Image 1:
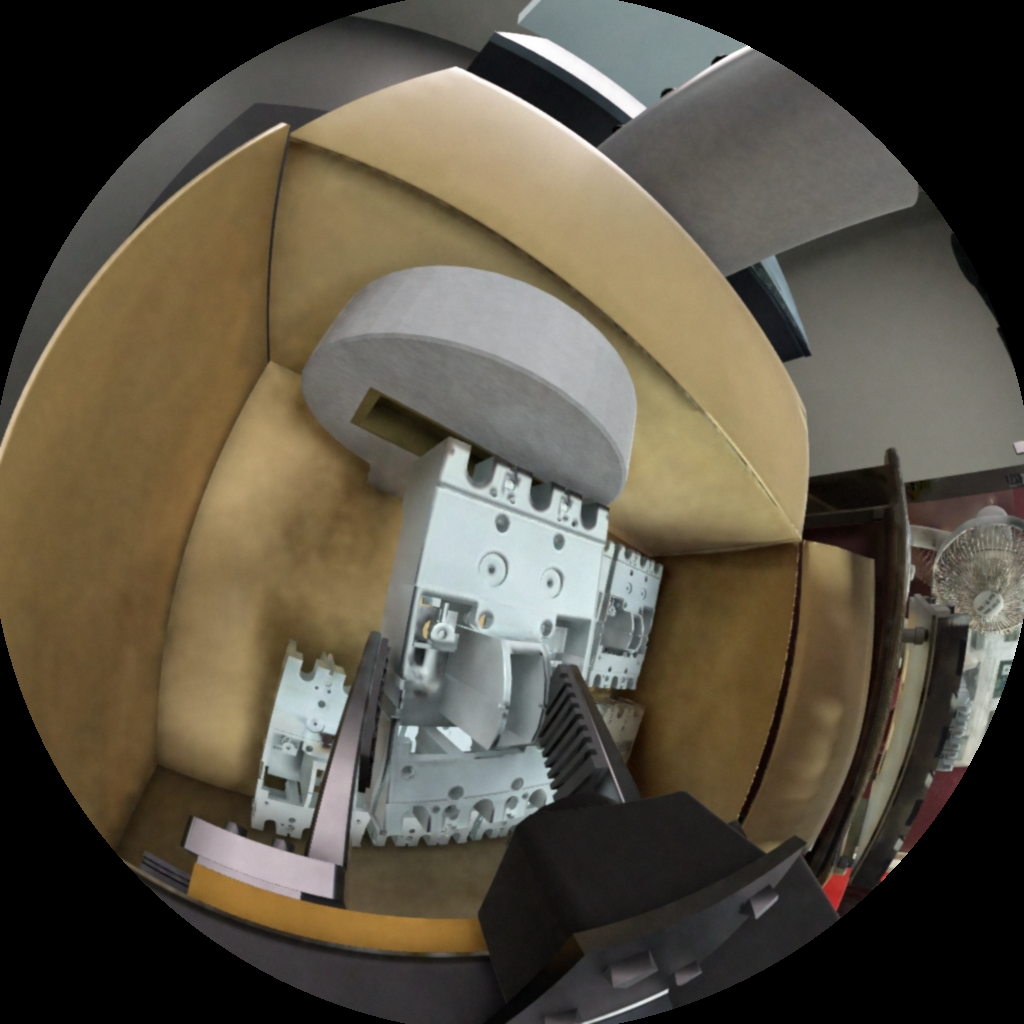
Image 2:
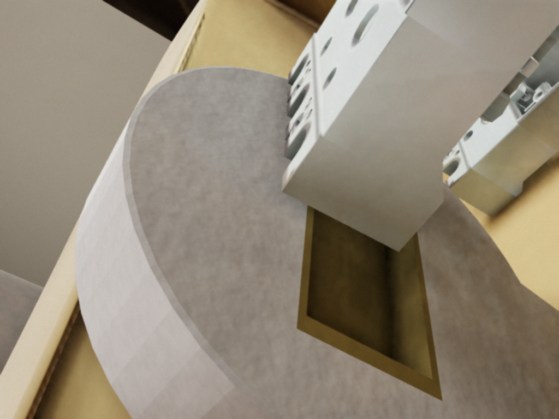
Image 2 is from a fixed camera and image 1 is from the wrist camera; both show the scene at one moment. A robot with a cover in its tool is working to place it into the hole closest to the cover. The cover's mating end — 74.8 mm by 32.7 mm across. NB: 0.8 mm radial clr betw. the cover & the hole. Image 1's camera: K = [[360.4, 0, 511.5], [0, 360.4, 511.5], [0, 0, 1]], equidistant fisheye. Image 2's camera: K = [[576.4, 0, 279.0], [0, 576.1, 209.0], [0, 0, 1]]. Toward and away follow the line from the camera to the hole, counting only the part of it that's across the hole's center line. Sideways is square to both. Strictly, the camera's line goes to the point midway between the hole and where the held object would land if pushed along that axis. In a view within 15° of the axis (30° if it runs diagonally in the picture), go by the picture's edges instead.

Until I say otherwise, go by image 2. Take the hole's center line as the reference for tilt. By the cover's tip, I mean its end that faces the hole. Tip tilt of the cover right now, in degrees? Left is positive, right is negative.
-4°
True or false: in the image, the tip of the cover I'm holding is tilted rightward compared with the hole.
True
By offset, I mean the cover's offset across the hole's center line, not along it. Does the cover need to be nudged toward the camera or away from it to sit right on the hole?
Toward it
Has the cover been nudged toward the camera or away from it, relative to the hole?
Away from it
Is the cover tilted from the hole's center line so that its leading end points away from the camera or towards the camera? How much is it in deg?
4° towards
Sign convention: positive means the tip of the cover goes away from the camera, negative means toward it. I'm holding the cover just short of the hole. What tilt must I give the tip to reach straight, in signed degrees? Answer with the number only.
4
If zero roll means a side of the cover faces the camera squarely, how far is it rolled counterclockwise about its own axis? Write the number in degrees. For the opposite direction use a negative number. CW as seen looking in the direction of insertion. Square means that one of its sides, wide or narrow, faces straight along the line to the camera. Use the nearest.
18
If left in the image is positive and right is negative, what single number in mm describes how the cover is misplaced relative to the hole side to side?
+22.9 mm
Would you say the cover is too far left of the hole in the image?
Yes
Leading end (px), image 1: [515, 485]
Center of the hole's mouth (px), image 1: [453, 455]
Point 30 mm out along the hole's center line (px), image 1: [429, 524]
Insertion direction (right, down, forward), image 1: [0.27, -0.92, 0.28]
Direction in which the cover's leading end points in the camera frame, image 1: [0.17, -0.95, 0.26]
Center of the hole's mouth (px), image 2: [367, 235]
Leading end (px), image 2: [334, 148]
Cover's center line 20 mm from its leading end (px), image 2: [375, 92]
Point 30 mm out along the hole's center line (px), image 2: [444, 158]
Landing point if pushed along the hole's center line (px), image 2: [323, 161]
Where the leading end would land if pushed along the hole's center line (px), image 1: [519, 473]
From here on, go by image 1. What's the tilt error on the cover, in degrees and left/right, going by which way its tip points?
6° left
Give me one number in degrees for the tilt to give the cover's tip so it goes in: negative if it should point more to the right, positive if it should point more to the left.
-6°
